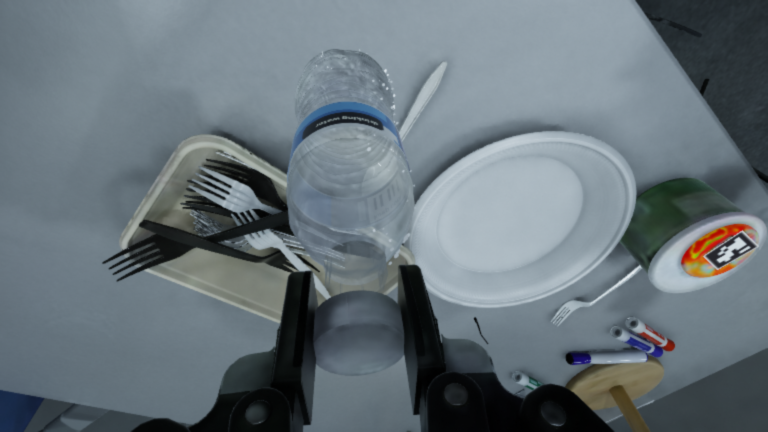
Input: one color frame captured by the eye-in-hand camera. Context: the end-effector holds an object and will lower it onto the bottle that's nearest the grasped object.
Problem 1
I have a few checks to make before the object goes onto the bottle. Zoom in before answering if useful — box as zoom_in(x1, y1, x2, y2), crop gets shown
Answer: zoom_in(280, 220, 450, 390)
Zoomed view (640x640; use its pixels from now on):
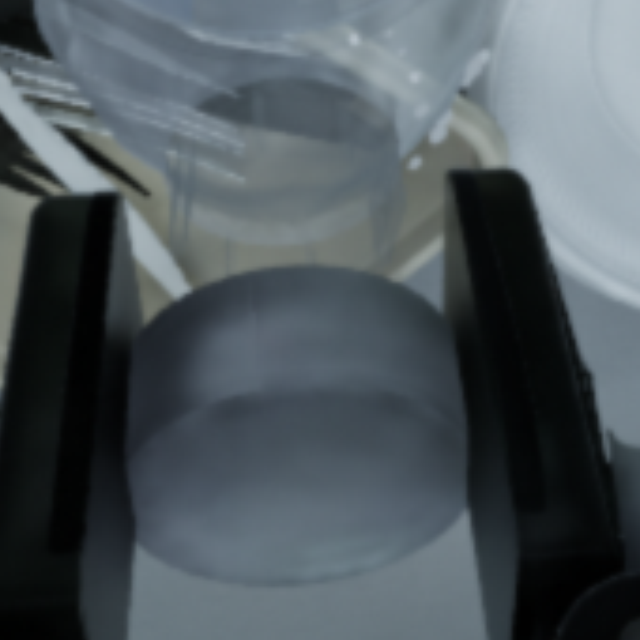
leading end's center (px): [292, 371]
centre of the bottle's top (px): [286, 229]
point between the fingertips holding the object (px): [287, 259]
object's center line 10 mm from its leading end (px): [298, 474]
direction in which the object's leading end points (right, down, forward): [-0.11, -0.63, 0.77]
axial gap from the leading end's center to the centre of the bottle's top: 21 mm
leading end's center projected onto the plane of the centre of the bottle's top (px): [280, 193]
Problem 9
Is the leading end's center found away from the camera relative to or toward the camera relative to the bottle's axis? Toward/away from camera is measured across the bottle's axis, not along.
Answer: toward
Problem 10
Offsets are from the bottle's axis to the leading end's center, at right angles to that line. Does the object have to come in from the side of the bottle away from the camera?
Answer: No
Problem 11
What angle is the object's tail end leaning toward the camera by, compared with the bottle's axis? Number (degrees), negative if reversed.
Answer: -0.4
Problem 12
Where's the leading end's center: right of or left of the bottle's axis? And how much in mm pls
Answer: 0 mm
